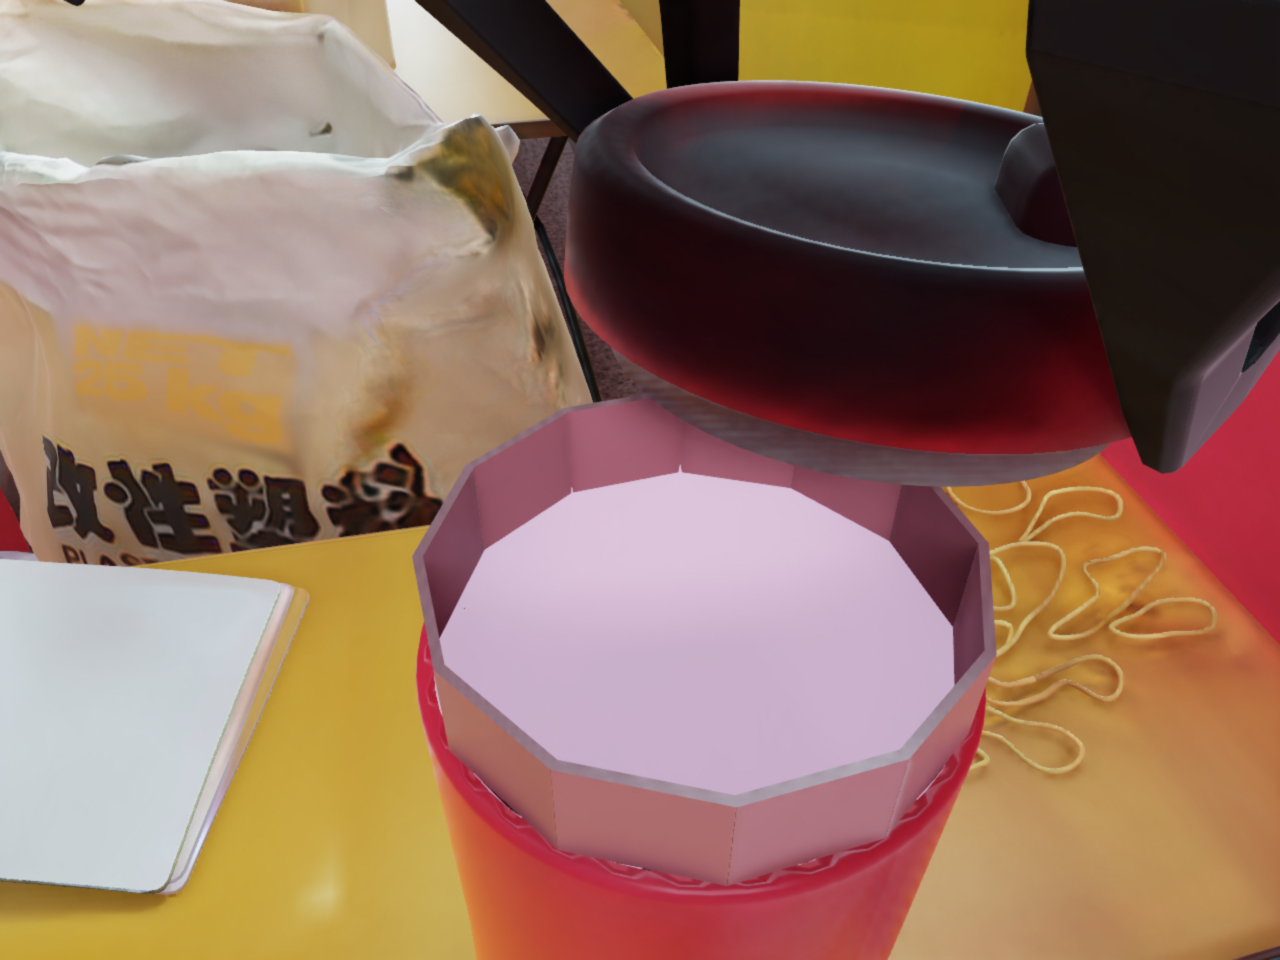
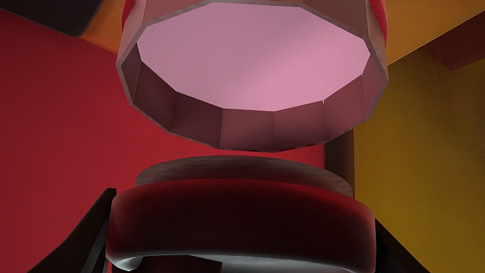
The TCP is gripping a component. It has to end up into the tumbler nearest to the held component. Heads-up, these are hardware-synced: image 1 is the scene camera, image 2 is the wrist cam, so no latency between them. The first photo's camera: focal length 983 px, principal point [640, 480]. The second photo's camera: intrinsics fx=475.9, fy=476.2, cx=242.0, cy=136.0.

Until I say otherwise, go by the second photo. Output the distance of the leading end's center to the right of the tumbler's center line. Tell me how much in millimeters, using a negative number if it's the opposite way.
-0.7

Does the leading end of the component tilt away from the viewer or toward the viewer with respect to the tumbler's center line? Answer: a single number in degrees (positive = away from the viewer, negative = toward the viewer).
-7

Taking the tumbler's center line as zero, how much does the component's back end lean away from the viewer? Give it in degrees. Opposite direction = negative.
7

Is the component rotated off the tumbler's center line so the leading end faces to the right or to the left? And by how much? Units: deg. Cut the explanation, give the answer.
right, 1°

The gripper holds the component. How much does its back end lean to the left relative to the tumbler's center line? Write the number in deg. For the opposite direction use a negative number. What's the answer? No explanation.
1

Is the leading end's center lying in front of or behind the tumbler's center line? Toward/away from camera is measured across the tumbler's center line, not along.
behind

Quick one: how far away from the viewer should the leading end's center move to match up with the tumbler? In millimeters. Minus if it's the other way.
-33.3
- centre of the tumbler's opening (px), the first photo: [703, 550]
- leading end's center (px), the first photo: [859, 345]
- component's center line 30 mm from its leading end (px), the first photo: [910, 131]
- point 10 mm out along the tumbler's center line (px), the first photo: [706, 493]
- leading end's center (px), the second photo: [243, 190]
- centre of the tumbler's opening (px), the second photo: [250, 93]
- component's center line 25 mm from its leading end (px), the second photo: [239, 266]
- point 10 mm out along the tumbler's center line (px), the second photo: [249, 122]
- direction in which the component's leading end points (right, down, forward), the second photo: [0.06, -0.93, 0.37]
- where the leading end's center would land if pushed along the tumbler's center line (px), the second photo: [245, 144]
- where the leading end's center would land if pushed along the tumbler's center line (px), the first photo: [843, 443]

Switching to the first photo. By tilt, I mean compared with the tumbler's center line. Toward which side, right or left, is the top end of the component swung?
right

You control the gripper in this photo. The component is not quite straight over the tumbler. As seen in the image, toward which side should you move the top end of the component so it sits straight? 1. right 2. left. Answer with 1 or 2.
2

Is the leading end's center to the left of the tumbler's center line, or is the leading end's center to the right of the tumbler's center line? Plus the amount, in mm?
right, 18.1 mm

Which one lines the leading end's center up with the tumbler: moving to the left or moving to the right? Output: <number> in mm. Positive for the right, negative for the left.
-18.1
